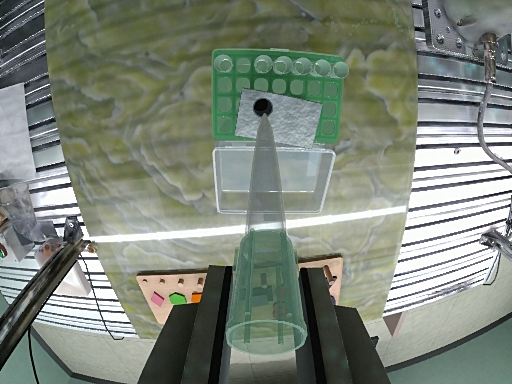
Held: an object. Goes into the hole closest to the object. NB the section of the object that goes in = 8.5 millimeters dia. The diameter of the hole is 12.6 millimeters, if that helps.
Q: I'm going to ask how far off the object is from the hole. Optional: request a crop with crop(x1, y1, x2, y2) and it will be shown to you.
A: crop(200, 60, 300, 160)
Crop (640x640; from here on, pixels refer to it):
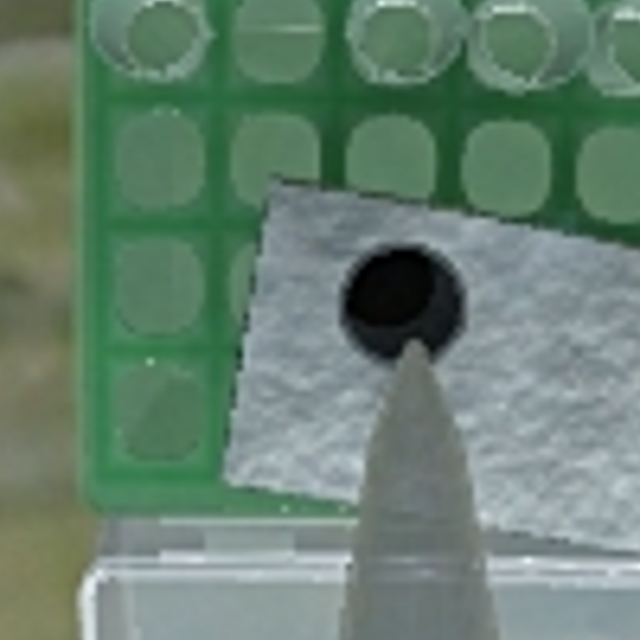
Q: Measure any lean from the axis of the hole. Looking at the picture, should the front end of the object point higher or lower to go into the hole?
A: lower
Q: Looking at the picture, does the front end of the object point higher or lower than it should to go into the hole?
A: higher
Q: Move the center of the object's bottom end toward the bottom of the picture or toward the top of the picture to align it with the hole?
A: up
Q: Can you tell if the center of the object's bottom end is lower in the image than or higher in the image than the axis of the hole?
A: lower
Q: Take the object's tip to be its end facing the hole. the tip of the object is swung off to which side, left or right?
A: right
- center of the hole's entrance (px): (403, 305)
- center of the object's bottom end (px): (414, 349)
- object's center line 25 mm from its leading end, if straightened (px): (431, 379)
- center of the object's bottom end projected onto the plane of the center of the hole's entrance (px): (408, 340)
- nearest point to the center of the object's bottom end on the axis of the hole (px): (408, 313)
